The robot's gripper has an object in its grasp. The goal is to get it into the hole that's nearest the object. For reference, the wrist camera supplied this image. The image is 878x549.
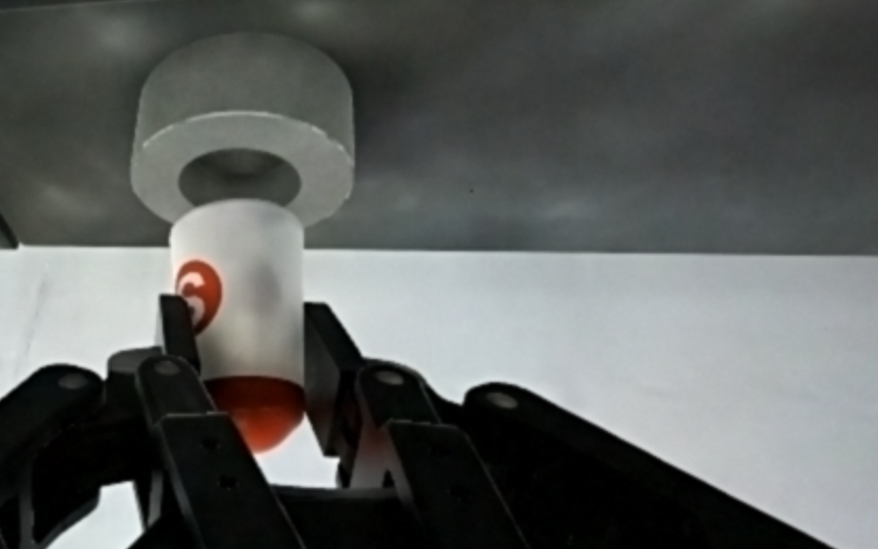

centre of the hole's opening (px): x=238, y=185
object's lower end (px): x=235, y=231
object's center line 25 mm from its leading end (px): x=239, y=315
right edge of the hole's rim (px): x=300, y=187
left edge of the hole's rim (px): x=178, y=183
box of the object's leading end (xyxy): [170, 195, 301, 261]
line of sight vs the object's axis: 60 degrees
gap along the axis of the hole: 22.0 mm
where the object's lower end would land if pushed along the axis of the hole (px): x=238, y=164
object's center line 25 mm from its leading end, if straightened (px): x=230, y=315

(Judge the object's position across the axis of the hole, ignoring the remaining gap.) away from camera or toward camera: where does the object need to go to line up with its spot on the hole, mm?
away from camera, 10.5 mm

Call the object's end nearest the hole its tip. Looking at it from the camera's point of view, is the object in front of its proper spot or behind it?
front

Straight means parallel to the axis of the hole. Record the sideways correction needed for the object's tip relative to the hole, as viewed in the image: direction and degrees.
Right, 5°
